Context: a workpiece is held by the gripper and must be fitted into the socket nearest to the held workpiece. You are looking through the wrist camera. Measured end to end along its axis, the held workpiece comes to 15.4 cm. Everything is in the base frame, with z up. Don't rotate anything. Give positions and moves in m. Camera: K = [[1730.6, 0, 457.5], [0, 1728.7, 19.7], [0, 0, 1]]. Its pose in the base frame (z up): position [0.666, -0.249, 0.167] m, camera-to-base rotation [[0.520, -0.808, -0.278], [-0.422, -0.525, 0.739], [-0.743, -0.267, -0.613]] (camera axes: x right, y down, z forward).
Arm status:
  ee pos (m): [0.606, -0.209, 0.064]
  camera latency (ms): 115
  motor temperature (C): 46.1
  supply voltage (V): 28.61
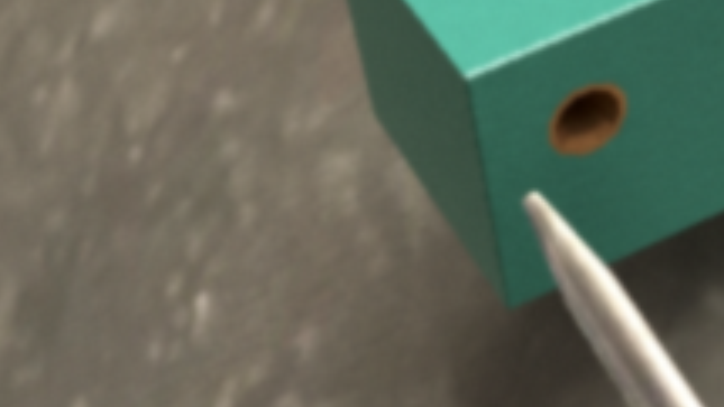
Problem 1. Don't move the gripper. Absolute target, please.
[0.606, -0.209, 0.064]
